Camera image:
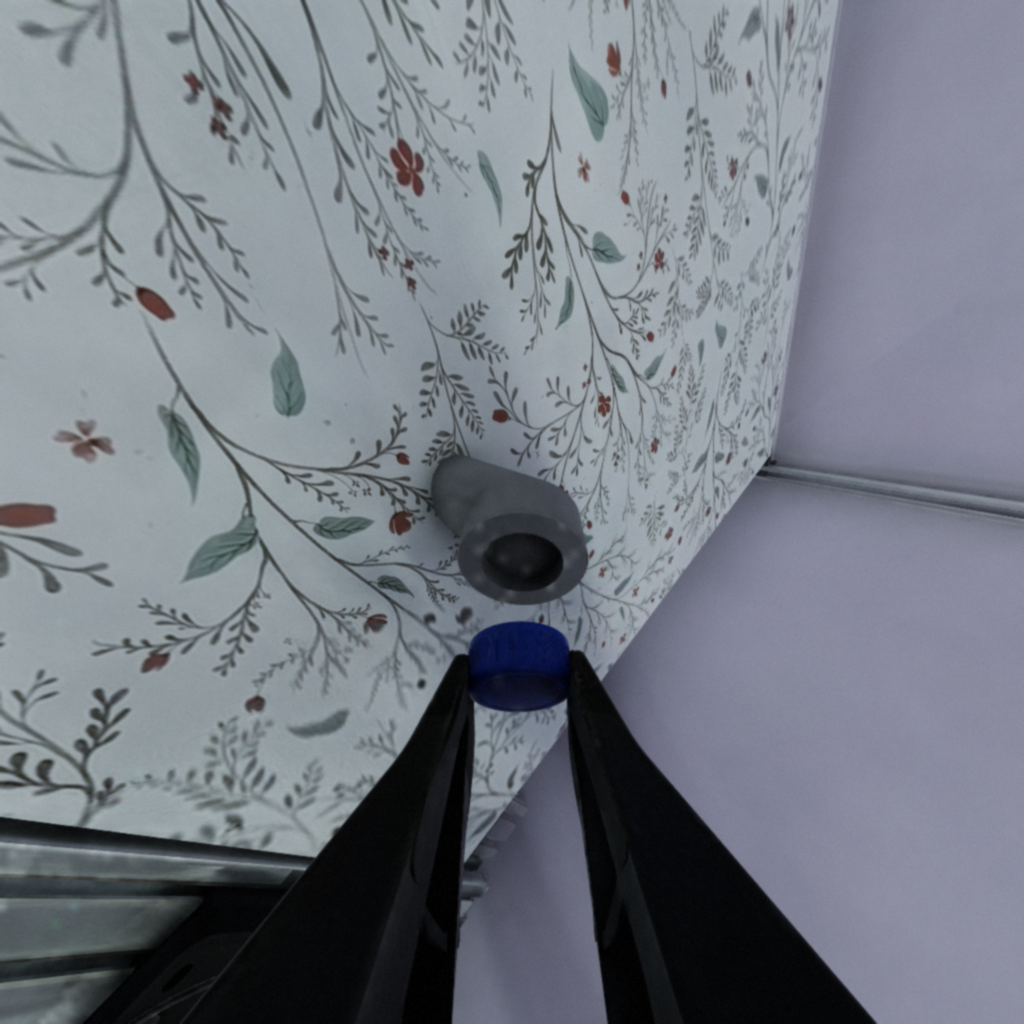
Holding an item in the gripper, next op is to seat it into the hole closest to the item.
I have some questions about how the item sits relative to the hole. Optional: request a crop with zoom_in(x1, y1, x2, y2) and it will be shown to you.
zoom_in(410, 520, 640, 750)
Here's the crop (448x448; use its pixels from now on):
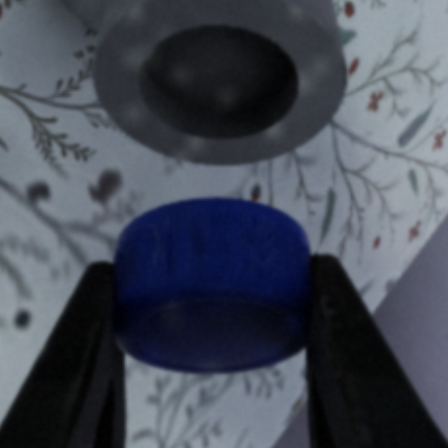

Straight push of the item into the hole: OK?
No. Tilt the item's back end 4 deg to the left and 2 deg toward the viewer, pivoting on its leading end. Then push it straight in.

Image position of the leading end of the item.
[212, 252]

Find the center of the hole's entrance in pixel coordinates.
[218, 86]

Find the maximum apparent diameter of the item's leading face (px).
195 px

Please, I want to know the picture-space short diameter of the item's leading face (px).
100 px

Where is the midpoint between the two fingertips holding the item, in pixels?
[213, 294]

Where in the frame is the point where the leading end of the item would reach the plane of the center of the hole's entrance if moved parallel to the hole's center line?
[218, 88]

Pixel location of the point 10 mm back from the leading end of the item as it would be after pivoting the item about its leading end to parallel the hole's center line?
[209, 317]

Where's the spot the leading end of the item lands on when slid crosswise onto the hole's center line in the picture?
[211, 250]

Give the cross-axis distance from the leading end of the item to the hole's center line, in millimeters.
0.6 mm
